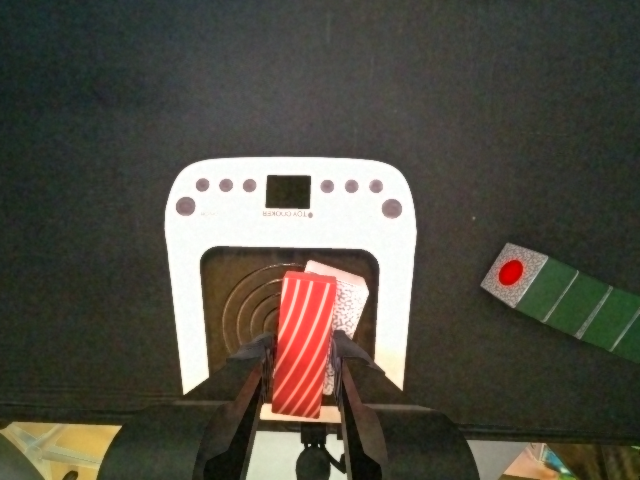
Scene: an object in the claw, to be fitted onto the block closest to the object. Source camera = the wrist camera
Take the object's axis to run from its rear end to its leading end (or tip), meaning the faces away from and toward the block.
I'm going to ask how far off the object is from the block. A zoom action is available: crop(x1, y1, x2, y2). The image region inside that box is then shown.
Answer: crop(170, 220, 400, 450)
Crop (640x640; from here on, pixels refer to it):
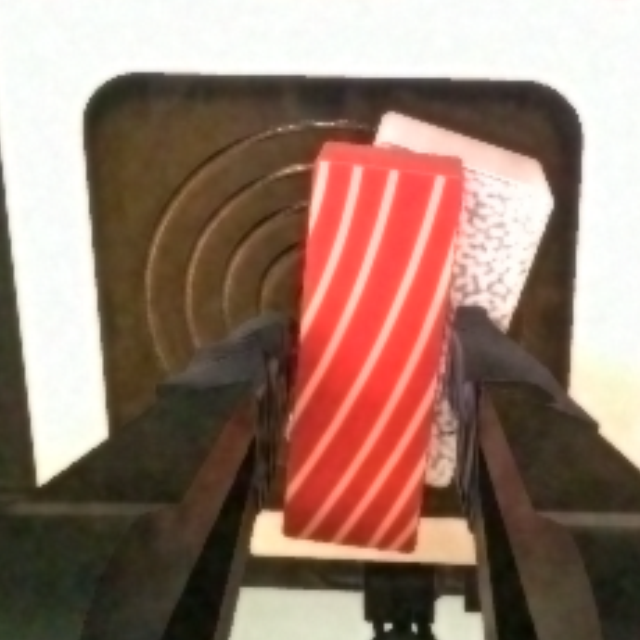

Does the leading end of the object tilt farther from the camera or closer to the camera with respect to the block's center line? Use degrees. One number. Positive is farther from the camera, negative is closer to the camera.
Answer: -0.2

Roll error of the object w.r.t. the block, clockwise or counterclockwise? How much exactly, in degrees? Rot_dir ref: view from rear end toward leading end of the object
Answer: counterclockwise, 10.7°

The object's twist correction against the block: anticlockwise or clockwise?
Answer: The twist correction is clockwise.

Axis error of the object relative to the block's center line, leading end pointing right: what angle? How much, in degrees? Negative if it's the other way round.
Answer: 0.1

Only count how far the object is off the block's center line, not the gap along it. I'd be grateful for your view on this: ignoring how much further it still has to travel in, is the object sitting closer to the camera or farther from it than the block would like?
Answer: closer

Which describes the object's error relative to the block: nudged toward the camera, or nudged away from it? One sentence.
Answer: It's nudged toward the camera.

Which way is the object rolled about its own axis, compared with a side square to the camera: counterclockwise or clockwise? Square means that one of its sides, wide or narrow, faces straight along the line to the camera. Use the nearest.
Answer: counterclockwise

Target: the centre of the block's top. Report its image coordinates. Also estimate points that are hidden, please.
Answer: (413, 323)

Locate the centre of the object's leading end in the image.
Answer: (373, 335)

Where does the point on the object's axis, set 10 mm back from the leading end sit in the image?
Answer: (367, 368)

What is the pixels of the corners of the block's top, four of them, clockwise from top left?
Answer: (374, 135), (560, 192), (448, 494), (279, 444)

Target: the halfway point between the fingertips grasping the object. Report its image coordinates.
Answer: (371, 328)

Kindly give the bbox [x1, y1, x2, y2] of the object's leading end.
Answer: [292, 139, 464, 510]

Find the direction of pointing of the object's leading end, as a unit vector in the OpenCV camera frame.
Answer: [0.04, -0.20, 0.98]

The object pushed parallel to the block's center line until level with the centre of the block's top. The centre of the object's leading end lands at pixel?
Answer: (378, 304)

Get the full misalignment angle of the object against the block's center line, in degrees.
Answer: 0.3°
